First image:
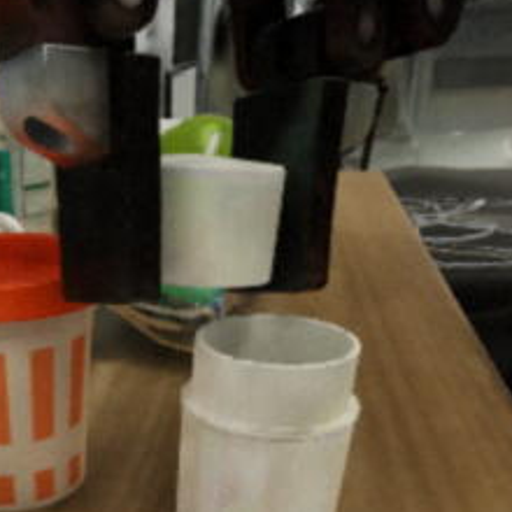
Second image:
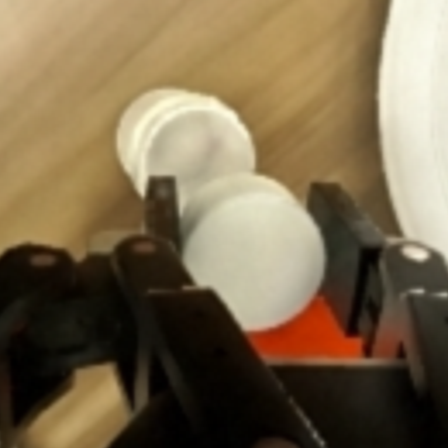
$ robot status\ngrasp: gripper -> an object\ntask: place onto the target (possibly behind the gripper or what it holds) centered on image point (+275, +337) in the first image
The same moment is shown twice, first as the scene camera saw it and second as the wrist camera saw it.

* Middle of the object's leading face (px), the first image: (181, 274)
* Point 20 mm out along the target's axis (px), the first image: (289, 225)
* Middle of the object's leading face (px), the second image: (240, 237)
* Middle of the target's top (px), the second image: (198, 163)
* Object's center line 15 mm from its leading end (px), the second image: (250, 258)
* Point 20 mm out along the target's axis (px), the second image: (219, 178)
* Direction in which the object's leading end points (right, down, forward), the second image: [-0.02, -0.28, 0.96]
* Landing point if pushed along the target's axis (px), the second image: (229, 227)
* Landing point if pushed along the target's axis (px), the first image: (179, 323)
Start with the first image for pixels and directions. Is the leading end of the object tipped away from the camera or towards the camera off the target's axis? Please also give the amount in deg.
7° towards
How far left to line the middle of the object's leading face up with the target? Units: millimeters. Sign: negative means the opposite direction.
-18.2
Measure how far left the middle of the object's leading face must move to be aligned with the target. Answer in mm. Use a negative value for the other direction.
-18.2
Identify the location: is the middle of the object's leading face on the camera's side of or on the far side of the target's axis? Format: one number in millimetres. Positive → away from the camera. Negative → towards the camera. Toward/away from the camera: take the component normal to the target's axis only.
5.9
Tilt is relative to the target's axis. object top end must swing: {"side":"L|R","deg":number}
{"side":"L","deg":3}
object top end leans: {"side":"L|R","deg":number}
{"side":"R","deg":3}
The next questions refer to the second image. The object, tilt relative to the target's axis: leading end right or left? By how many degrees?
7° right
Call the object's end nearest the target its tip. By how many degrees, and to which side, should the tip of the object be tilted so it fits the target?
7° to the left
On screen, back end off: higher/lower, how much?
Lower, 3°
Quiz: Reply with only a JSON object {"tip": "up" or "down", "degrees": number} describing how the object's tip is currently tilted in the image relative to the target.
{"tip": "up", "degrees": 3}
